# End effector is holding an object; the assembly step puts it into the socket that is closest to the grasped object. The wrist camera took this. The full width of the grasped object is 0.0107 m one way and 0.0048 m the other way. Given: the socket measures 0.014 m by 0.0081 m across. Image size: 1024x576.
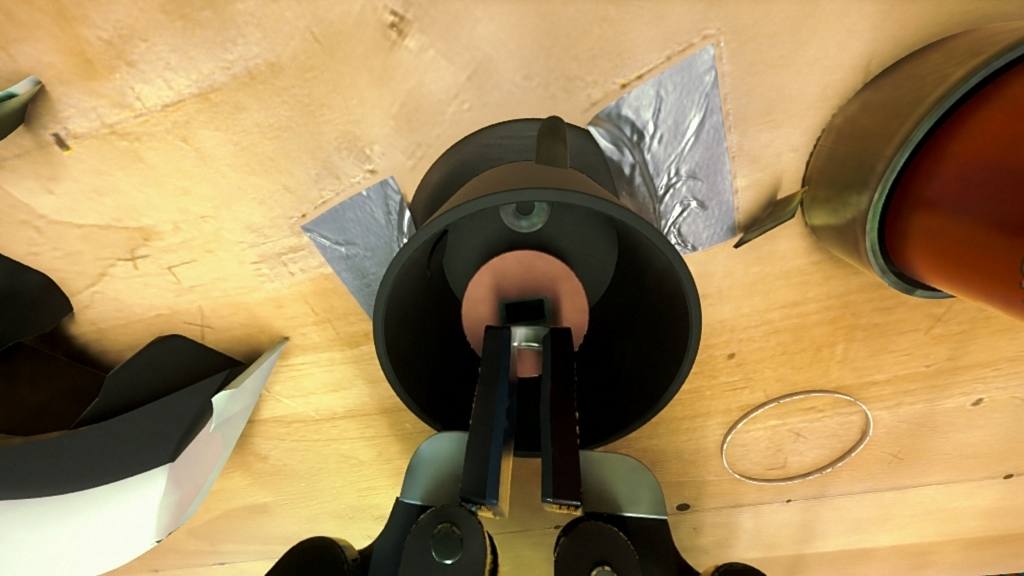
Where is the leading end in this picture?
(533, 342)

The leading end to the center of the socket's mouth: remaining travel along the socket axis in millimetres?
Can't tell exactly from nearly end-on: roughly 0 to 8 mm. A look from the side would settle it.

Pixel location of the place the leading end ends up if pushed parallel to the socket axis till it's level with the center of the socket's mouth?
(533, 339)

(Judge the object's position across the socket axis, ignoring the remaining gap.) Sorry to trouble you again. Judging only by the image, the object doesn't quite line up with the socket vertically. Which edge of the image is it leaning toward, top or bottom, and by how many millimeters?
Bottom, 9 mm

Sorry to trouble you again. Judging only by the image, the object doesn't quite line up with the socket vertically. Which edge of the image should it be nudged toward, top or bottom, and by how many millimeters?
Top, 9 mm

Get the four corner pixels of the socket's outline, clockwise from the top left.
(501, 303), (544, 297), (547, 322), (505, 328)

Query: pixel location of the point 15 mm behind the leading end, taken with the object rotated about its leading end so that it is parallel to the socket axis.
(534, 351)

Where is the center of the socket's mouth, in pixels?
(524, 313)

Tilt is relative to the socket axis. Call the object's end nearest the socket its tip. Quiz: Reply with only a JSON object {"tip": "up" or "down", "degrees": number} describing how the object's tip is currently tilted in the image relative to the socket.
{"tip": "down", "degrees": 13}

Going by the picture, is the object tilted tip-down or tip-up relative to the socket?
tip-down

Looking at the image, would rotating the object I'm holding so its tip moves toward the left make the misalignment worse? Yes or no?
No

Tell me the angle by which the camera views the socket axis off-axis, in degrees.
4

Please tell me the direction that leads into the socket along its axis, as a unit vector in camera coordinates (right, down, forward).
[0.05, 0.01, 1.00]

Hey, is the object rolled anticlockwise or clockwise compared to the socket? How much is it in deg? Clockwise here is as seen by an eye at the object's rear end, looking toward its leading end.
10° clockwise

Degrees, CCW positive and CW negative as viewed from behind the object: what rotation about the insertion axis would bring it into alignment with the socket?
10°

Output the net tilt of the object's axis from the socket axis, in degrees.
13
